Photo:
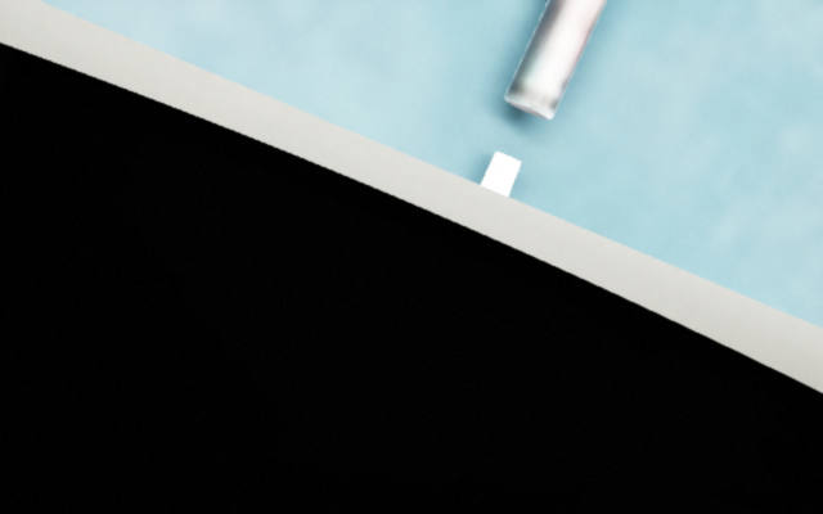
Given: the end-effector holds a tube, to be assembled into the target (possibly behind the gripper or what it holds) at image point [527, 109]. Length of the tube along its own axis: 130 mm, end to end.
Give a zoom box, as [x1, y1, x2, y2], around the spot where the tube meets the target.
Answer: [480, 70, 610, 200]
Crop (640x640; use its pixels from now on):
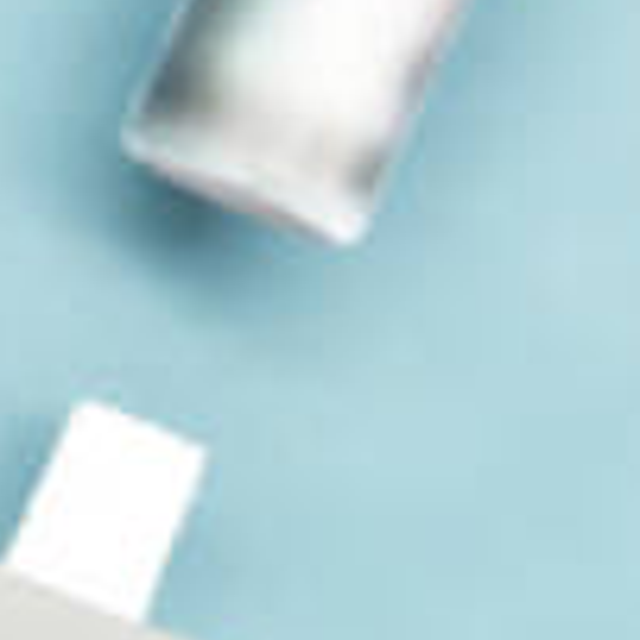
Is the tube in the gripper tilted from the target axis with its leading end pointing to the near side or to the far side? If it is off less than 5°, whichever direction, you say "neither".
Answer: neither
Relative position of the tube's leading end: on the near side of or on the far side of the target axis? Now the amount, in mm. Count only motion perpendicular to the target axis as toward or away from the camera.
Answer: Hard to tell from this view: somewhere between 3.0 mm to the near side and 11.0 mm to the far side. A closer look or another angle would help.
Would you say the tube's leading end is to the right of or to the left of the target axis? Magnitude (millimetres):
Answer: right, 0.6 mm
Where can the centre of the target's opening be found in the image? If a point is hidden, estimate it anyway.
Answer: (234, 197)
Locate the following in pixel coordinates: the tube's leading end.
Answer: (142, 427)
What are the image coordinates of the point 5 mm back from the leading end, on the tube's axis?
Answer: (97, 532)
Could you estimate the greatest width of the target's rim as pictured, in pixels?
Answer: 216 px
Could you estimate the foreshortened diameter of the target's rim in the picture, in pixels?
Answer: 19 px
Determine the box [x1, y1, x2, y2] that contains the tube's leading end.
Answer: [78, 400, 206, 453]
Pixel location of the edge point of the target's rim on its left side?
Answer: (134, 153)
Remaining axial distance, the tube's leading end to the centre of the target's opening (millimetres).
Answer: 10.5 mm
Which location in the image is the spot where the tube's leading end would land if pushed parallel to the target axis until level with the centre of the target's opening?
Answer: (244, 207)
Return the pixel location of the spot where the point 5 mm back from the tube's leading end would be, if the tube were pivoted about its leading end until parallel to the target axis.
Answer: (94, 531)
